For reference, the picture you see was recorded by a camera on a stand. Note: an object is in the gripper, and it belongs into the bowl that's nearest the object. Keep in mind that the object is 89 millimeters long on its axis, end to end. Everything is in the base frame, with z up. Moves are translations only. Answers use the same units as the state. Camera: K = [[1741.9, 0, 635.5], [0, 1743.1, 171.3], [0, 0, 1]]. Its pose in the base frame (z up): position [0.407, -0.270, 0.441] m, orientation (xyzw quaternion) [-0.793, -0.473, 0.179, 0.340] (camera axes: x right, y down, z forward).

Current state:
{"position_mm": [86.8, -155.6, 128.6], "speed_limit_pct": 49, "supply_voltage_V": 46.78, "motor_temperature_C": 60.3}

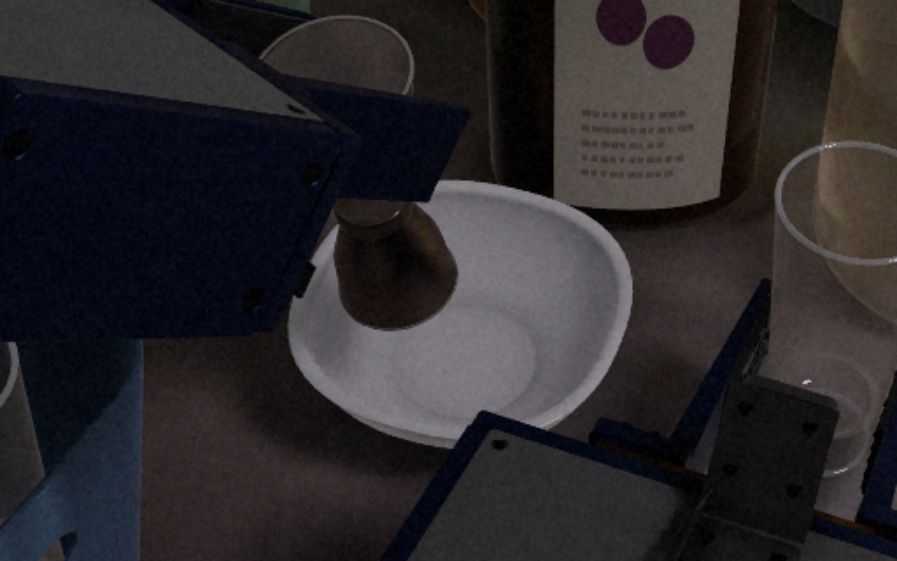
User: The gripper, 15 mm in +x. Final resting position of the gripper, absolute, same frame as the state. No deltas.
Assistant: [101.8, -155.6, 128.6]
